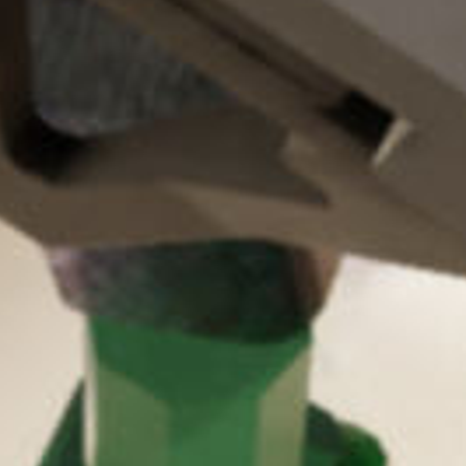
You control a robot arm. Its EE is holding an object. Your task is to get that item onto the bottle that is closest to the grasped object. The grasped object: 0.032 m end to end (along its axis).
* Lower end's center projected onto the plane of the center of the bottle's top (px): (214, 267)
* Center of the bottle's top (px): (199, 313)

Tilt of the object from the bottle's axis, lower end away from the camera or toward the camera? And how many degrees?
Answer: 2 deg away

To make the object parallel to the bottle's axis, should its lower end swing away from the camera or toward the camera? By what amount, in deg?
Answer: 2 deg toward

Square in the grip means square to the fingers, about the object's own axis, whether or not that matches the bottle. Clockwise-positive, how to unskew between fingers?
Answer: +5°

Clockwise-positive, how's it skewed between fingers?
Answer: -5°

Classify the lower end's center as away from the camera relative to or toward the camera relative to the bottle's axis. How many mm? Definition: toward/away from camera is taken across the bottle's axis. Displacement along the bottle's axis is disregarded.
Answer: 6 mm away

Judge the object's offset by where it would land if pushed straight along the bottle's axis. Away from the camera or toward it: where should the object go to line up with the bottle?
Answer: Toward it

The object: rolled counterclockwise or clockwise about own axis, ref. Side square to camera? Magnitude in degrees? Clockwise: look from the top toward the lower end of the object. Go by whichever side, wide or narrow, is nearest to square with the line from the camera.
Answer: 33 deg clockwise

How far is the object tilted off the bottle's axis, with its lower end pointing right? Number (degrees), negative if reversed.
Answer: 13

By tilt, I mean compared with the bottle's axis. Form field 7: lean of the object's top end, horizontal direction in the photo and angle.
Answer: Left, 13°
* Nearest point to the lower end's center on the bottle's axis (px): (202, 255)
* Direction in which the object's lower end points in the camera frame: [0.16, 0.55, 0.82]
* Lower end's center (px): (218, 209)
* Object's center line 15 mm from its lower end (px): (188, 115)
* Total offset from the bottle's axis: 6 mm
